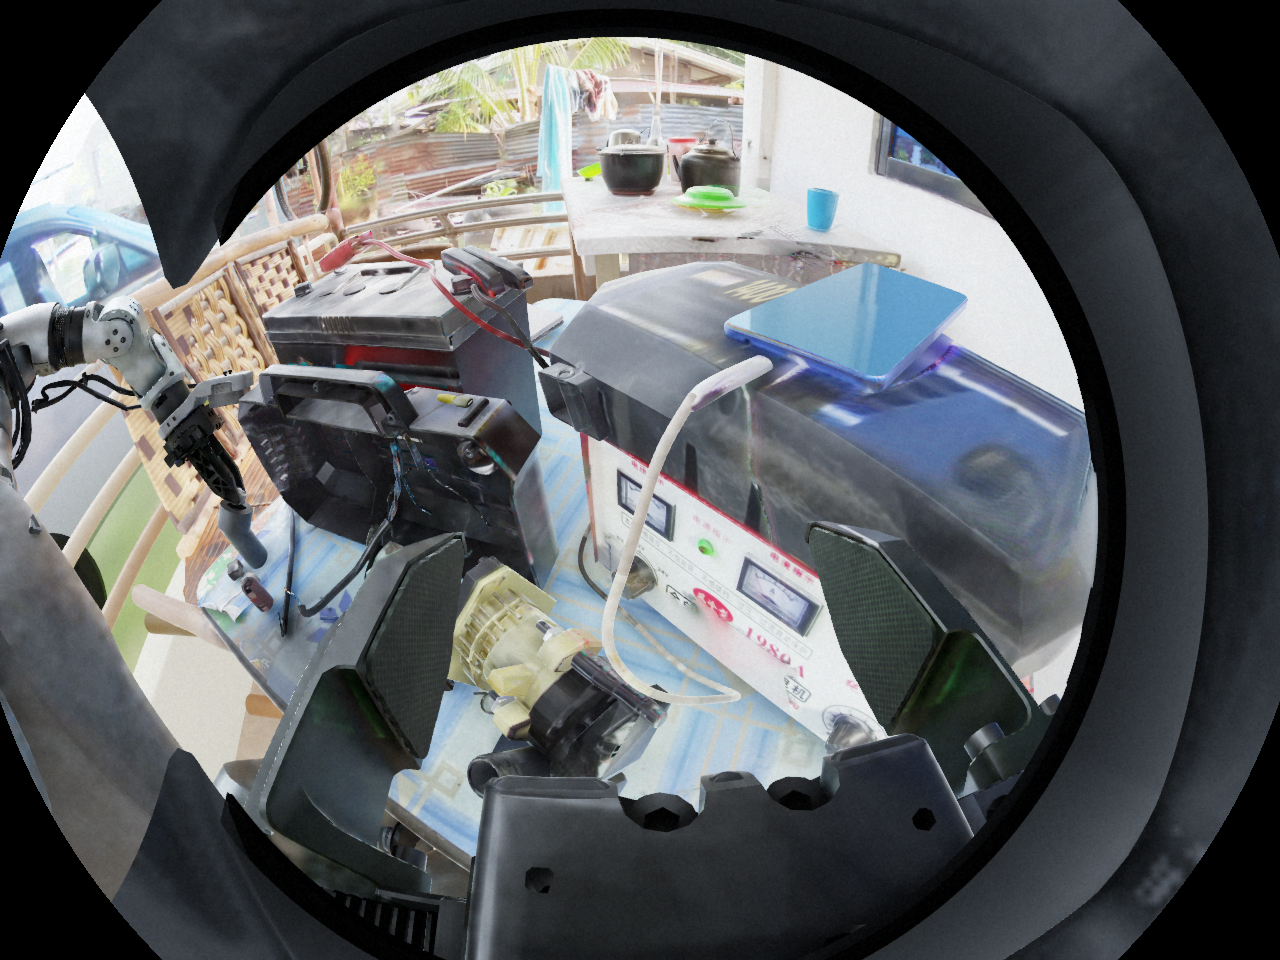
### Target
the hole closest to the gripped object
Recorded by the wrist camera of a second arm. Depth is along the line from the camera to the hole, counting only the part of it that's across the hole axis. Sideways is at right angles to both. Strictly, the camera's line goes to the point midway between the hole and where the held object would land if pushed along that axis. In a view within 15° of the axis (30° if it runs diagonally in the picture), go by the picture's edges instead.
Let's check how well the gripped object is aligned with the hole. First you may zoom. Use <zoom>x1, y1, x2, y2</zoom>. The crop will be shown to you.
<zoom>180, 460, 280, 560</zoom>
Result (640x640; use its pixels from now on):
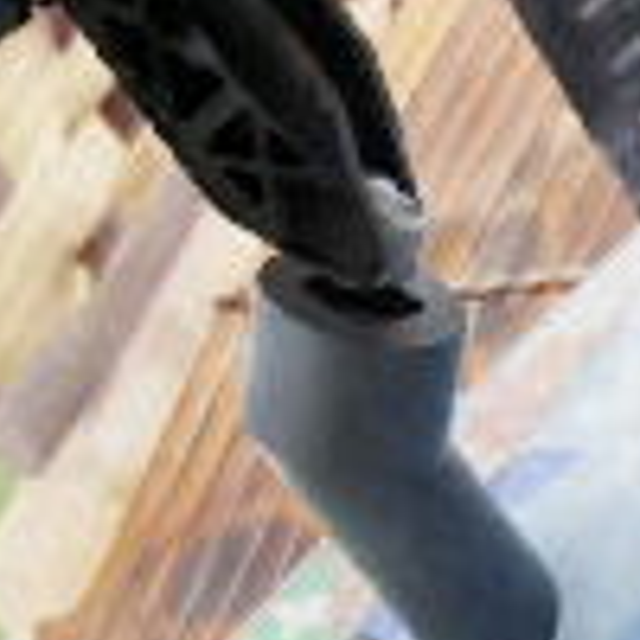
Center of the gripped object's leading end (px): (353, 263)
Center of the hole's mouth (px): (362, 295)
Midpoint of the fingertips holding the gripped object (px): (398, 260)
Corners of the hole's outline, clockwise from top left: (290, 281), (363, 263), (435, 309), (361, 328)
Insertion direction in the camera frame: [-0.38, 0.92, 0.08]
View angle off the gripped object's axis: 67°
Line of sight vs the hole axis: 67°
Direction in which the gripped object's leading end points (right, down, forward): [-0.43, 0.90, 0.04]
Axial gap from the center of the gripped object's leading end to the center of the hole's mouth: 4.7 mm
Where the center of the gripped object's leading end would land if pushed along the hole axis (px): (349, 289)
